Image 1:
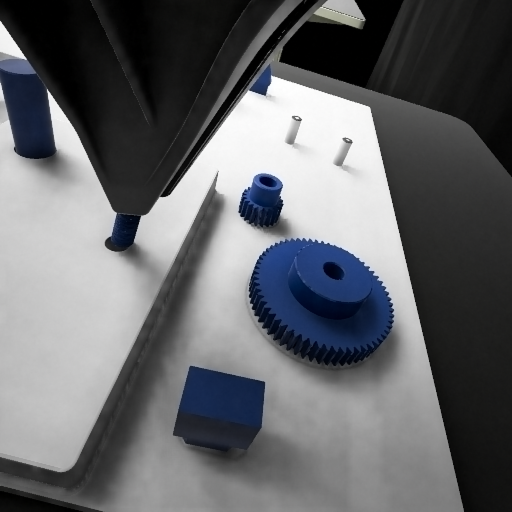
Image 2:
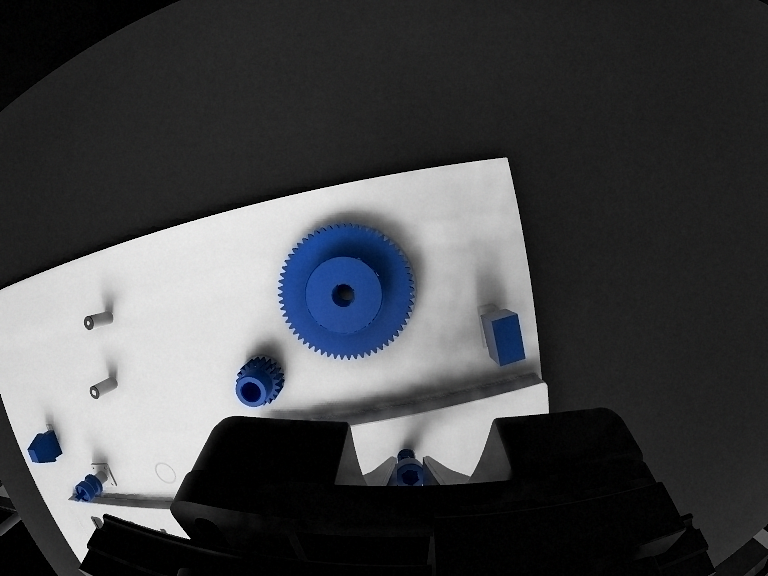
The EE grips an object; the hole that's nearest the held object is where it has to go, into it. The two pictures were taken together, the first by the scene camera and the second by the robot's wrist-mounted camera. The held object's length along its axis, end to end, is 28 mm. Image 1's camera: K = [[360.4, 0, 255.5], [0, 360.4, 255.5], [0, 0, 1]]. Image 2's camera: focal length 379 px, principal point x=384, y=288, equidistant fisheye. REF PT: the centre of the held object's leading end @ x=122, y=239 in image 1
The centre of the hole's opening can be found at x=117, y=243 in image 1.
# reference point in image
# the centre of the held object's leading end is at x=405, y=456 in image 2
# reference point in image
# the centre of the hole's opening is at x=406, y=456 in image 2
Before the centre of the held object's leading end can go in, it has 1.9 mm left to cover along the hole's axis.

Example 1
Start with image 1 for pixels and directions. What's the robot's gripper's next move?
Tilt the object's tail end 10° left and 6° away from the camera, pivoting on its leading end. Shift the object 1.7 mm left. Then guide it straight in.
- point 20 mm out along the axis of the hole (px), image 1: x=116, y=200
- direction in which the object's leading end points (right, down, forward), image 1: [-0.42, 0.62, 0.67]
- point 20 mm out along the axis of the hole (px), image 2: x=410, y=479
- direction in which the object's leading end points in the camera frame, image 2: [-0.02, 0.11, 0.99]
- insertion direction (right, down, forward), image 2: [-0.02, -0.09, 1.00]
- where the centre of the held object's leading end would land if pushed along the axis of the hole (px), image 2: x=405, y=454
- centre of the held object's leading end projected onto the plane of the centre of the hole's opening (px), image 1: x=122, y=243
